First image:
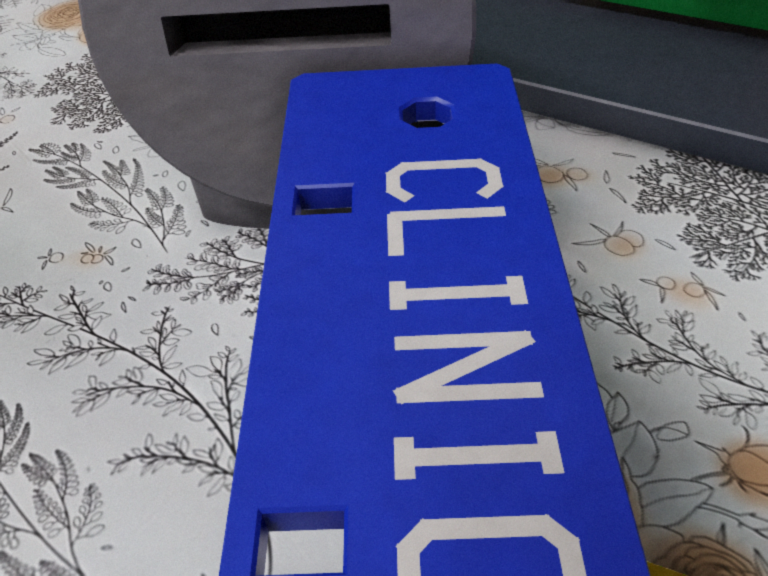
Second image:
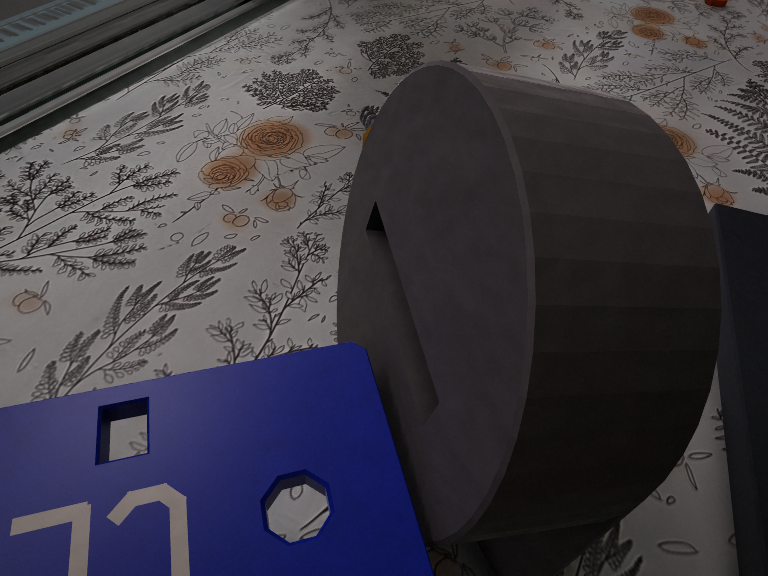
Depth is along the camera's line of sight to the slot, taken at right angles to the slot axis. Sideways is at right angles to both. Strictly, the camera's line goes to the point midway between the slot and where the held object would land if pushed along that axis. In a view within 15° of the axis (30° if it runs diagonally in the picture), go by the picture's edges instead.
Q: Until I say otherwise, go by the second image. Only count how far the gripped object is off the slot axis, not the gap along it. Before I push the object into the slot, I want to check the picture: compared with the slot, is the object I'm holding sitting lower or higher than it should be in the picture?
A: lower

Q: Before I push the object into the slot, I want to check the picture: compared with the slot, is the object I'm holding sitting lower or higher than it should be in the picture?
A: lower

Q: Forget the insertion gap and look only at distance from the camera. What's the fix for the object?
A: Move it away from the camera.

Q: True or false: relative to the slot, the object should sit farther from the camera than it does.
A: True

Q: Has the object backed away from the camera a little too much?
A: No

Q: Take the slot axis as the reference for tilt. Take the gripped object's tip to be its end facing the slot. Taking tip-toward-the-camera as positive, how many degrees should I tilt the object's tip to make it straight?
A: -9 degrees

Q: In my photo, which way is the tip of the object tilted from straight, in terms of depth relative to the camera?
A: Toward the camera

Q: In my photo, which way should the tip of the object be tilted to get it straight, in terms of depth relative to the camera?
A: Away from the camera

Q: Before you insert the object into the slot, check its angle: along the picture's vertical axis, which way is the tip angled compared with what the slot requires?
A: Up

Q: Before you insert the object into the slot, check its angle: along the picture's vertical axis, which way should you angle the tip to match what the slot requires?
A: Down

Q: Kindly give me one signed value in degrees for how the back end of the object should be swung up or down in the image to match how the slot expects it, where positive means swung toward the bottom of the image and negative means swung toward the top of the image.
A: -10°
